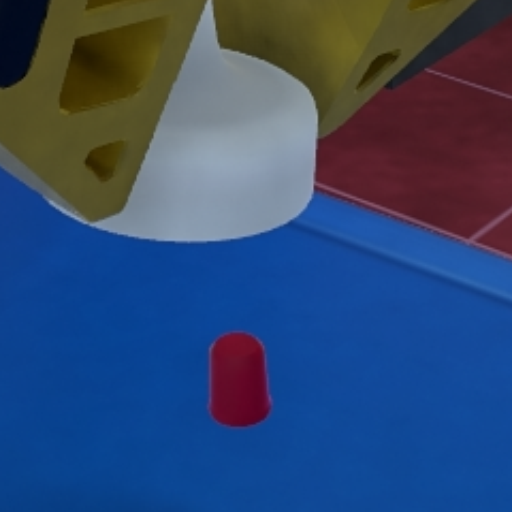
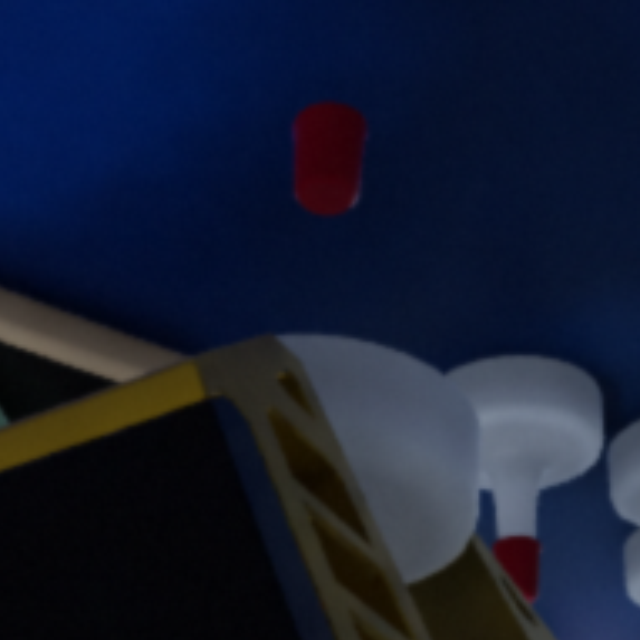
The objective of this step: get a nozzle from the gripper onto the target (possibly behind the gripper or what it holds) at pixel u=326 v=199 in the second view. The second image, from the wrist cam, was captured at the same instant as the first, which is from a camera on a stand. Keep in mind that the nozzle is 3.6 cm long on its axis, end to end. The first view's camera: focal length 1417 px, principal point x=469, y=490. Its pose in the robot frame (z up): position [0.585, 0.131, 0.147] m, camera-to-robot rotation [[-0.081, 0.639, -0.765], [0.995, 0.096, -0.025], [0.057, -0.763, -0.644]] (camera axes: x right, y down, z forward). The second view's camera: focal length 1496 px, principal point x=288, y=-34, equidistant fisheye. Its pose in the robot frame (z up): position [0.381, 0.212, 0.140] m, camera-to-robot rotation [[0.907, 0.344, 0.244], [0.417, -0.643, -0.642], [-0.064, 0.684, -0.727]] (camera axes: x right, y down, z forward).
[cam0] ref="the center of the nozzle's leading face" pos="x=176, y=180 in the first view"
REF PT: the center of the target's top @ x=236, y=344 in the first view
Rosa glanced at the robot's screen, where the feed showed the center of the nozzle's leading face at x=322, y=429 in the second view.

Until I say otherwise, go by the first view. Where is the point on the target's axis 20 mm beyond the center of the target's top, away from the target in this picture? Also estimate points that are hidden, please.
x=228, y=208
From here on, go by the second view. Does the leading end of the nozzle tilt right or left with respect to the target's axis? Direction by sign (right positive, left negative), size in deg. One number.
2.8
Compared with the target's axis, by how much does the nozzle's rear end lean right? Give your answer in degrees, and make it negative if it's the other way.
-2.8
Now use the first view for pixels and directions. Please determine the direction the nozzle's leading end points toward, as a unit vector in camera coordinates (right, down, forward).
[-0.13, 0.81, 0.58]
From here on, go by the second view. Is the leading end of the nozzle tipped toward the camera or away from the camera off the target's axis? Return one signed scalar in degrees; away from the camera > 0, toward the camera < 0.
5.3
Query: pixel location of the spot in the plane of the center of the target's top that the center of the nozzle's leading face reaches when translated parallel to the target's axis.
x=334, y=233
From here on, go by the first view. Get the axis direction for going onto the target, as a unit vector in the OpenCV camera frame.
[-0.06, 0.76, 0.64]
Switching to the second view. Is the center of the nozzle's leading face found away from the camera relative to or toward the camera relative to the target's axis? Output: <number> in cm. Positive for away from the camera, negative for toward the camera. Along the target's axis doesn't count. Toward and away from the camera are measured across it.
0.62
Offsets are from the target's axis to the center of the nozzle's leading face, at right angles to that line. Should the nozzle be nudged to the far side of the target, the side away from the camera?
No
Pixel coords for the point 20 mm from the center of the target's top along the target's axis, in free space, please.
x=316, y=355
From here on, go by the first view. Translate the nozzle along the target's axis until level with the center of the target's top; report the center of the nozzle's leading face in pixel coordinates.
x=191, y=355
